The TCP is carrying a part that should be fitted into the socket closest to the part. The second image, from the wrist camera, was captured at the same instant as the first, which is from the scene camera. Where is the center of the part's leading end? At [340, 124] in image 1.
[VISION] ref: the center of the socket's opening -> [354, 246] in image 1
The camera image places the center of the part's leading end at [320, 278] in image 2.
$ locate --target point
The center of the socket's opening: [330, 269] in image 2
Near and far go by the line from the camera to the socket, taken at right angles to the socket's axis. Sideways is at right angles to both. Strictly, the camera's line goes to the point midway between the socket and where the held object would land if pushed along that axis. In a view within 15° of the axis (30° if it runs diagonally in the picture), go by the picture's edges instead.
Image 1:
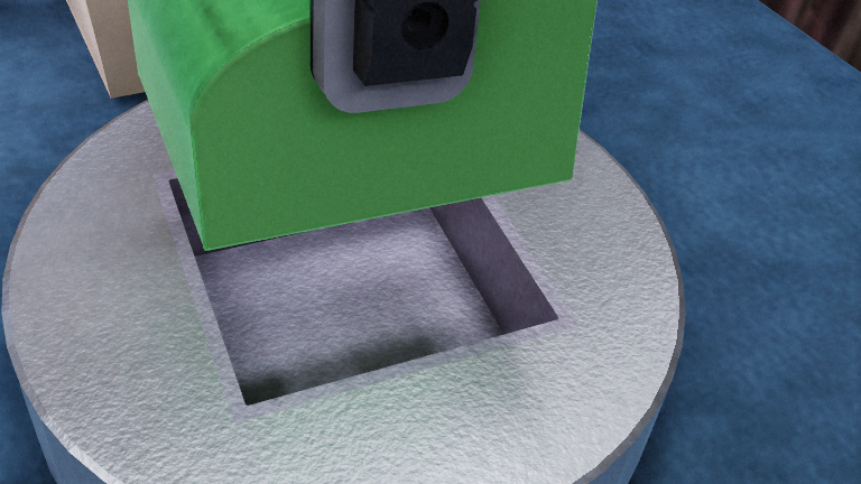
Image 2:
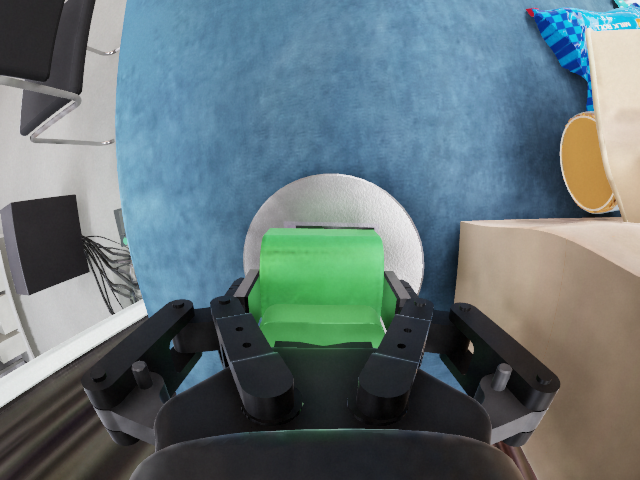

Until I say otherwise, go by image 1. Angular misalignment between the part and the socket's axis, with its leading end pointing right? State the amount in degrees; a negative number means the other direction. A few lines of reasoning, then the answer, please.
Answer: Leading end at [340, 124]
10 mm back along its center line: [339, 74]
If it were straight, that would be at [341, 79]
The difference has a component of 2.0 px left
At about 5.7 px/mm, that's 2.0 / 5.7 = 0.4 mm
Its rear end leans asin(0.4 / 10) = 2° that way, so its leading end points right
=> 2
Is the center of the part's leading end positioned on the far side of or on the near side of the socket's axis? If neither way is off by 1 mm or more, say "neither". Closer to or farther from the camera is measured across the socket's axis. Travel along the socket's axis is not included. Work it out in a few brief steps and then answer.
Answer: Image 1: leading end at [340, 124], socket at [354, 246]
Image 2: leading end at [320, 278], socket at [330, 269]
Let g be the gap along the axis, d the offset away from image 1's camera, and s the offset to the right in image 1
s ≈ -3.5 mm
In image 1 it looks 22.1 mm out along the axis: 0.7 g + 0.71 d + 0.01 s = 22.1
In image 2 it looks -2.9 mm across the axis (right is positive): 1.0 d + 0.04 s = -2.9
Solving: g = 34.4 mm, d = -2.8 mm
=> Near side
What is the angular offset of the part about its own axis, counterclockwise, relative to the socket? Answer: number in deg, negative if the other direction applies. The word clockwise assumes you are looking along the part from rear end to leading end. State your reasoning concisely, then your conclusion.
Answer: Across its leading end, its midline runs from [166, 151] to [494, 99]
Matched to the socket, that would run from [167, 153] to [493, 98]
So it's rolled about 1° clockwise
=> -1
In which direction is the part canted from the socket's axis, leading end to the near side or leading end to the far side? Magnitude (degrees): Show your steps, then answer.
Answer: If it were straight, the part would be seen about 52° from end-on
It's seen about 61° from end-on
Its rear end leans 61 - 52 = 9° to the far side, so its leading end points to the near side
=> Near side, 9°
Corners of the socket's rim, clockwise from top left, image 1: [168, 180], [435, 127], [559, 319], [246, 406]
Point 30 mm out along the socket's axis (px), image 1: [359, 133]
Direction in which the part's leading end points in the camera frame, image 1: [-0.04, 0.81, 0.58]
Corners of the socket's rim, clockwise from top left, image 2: [287, 225], [375, 227], [371, 310], [289, 305]
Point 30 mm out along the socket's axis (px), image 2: [324, 282]
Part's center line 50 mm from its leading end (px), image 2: [321, 315]
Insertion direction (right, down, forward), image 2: [0.16, -0.19, 0.97]
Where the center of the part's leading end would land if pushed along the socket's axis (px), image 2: [328, 263]
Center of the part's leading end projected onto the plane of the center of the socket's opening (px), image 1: [337, 255]
